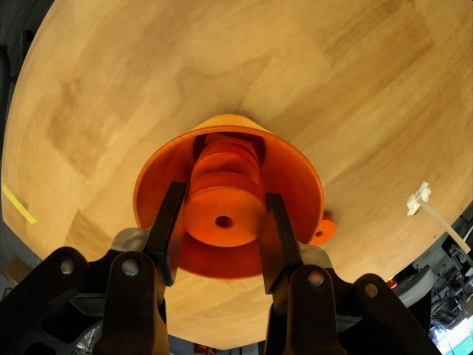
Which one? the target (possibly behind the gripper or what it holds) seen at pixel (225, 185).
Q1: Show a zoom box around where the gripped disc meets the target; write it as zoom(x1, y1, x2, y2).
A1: zoom(140, 100, 310, 270)
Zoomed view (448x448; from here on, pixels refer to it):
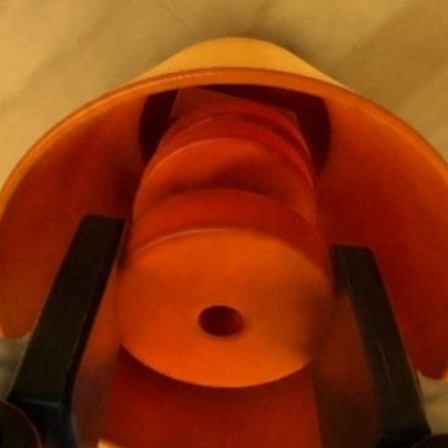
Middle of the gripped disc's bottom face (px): (222,277)
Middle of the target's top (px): (225,225)
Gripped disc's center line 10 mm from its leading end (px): (220,321)
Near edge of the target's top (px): (229,136)
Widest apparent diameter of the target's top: 187 px
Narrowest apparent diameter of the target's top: 162 px
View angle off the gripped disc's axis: 44 degrees
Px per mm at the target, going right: 5.1
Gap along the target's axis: 17.4 mm
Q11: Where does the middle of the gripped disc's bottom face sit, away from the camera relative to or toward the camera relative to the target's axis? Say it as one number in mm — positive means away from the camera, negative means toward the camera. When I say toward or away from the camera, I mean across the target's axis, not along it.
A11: -0.1
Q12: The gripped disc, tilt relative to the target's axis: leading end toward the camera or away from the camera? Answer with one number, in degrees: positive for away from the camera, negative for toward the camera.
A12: -8
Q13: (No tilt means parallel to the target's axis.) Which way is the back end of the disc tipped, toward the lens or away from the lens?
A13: Away from the lens
